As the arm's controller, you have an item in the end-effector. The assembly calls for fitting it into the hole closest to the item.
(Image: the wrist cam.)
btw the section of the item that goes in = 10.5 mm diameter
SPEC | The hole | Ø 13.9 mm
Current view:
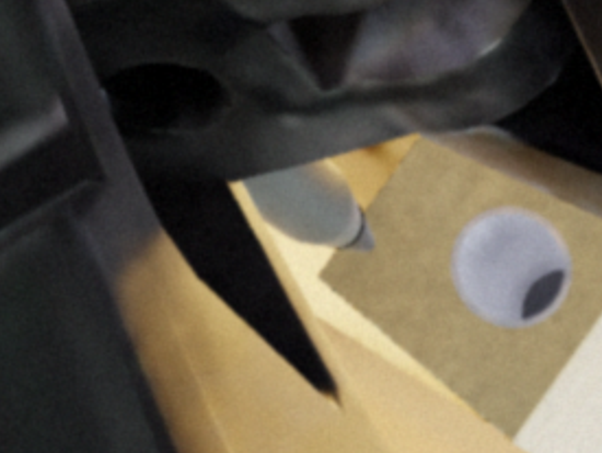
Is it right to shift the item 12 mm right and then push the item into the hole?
Yes. It's already straight, so go ahead.
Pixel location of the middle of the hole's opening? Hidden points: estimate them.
(510, 266)
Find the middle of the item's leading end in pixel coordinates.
(366, 243)
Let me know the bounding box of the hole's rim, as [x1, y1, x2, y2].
[457, 213, 564, 320]
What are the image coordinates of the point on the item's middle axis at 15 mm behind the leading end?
(321, 208)
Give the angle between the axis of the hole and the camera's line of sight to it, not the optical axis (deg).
20
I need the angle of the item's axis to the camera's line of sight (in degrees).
25
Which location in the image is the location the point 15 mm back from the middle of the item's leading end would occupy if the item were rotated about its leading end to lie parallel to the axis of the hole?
(321, 210)
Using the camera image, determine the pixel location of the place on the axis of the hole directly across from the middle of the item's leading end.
(458, 222)
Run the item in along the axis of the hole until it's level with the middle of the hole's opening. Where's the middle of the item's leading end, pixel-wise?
(423, 284)
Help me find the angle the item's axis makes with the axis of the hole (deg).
1
